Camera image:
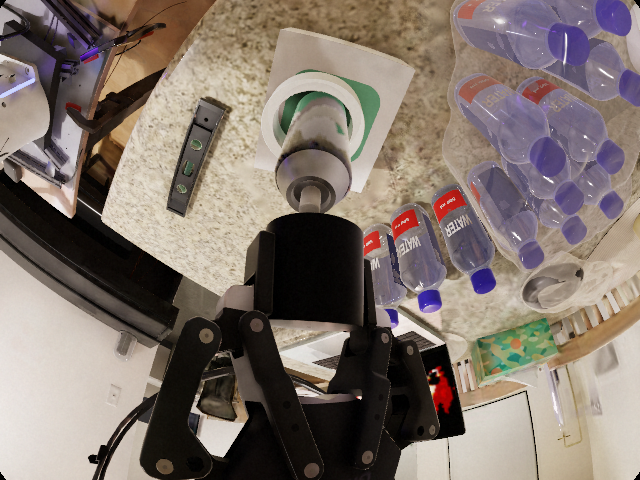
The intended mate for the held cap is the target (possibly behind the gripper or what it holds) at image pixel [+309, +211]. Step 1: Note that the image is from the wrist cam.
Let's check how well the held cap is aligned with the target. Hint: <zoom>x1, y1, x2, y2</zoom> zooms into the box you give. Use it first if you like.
<zoom>200, 160, 350, 310</zoom>
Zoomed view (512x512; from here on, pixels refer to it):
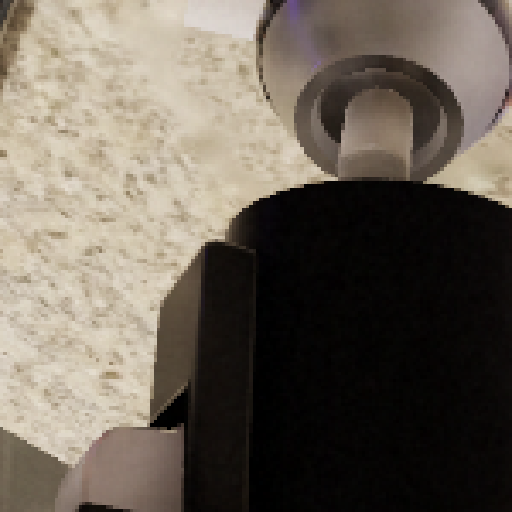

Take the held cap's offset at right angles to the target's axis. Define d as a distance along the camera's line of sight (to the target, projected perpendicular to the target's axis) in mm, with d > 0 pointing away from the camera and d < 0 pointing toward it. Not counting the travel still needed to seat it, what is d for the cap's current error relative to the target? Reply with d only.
2.6

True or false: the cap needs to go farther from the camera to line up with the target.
False

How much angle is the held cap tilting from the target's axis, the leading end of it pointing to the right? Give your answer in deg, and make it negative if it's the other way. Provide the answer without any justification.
-1

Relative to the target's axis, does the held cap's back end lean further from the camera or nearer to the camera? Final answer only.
further

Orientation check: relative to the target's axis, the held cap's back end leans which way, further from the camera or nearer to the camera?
further

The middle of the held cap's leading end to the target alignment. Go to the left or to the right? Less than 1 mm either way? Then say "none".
left

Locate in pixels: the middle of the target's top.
(372, 177)

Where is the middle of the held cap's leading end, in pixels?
(390, 259)

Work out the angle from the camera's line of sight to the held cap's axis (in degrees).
66°

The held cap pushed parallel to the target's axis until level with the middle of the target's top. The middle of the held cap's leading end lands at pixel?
(396, 191)
